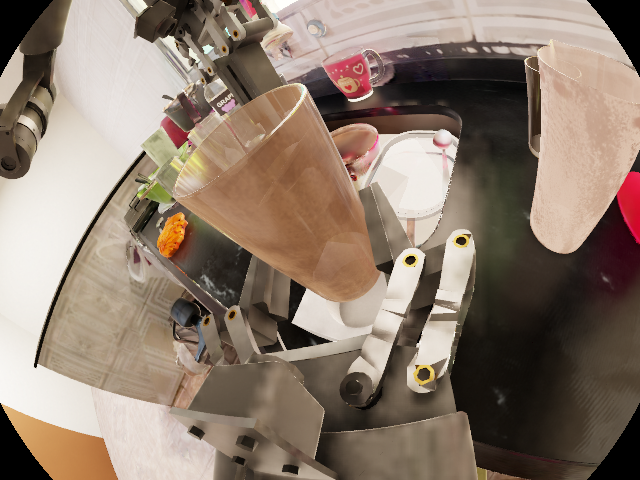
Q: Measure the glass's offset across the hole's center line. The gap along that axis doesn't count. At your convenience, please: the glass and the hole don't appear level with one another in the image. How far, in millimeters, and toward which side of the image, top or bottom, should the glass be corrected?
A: Toward the bottom, 6.2 mm
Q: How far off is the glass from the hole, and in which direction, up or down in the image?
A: 6.2 mm up
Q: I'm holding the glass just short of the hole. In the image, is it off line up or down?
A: up
